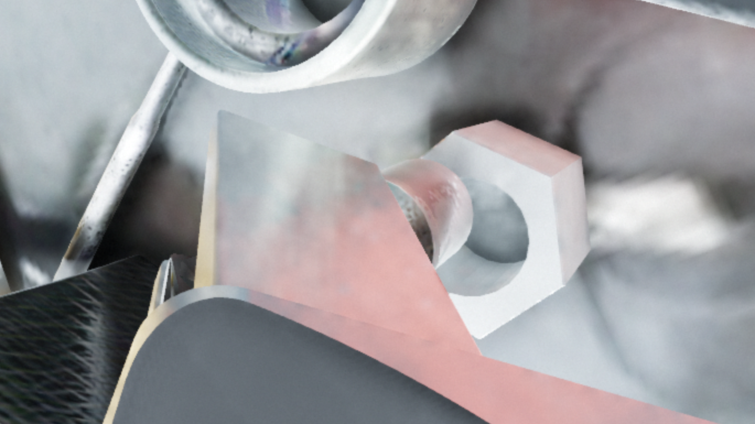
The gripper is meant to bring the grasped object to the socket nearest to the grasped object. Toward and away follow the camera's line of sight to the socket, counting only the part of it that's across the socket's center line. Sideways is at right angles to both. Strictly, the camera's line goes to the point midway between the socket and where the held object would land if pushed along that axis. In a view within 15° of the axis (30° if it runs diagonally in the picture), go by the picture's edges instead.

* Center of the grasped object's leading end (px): (420, 211)
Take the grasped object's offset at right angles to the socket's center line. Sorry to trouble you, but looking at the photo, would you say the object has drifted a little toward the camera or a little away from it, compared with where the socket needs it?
away
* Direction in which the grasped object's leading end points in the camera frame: [0.40, -0.20, 0.90]
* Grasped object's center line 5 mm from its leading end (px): (410, 217)
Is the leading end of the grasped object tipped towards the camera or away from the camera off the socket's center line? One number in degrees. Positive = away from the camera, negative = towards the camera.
-2.0
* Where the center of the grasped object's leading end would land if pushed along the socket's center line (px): (440, 201)
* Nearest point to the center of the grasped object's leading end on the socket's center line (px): (448, 249)
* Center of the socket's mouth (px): (466, 237)
